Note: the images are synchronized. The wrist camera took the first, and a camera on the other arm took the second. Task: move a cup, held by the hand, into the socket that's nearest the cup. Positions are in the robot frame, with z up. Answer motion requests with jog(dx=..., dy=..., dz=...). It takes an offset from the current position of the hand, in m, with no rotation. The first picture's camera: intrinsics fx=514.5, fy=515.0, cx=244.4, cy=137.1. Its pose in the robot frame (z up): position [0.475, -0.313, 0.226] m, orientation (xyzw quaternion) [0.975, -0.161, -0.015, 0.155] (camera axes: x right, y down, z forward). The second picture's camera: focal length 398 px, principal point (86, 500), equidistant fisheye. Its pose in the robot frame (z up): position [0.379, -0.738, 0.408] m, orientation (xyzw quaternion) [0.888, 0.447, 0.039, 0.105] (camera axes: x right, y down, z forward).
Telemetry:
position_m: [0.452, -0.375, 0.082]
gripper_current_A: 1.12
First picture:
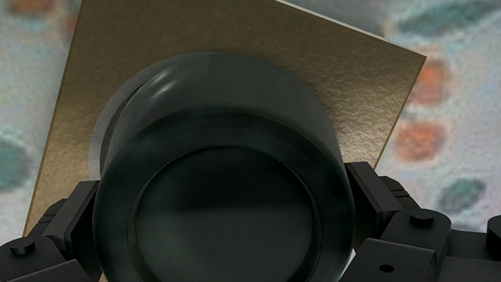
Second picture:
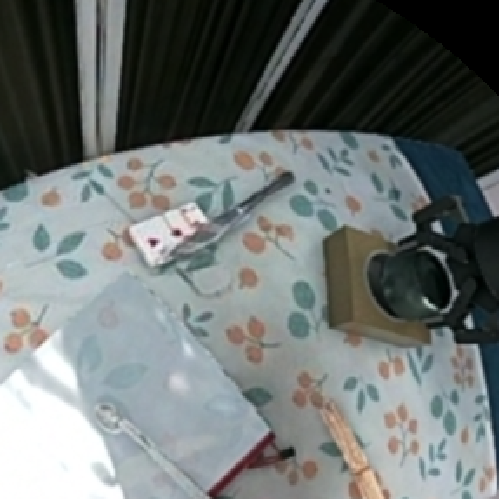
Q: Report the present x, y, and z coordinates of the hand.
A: [0.452, -0.375, 0.082]
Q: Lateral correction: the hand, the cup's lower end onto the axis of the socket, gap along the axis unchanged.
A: jog(dx=-0.007, dy=-0.003, dz=0.000)
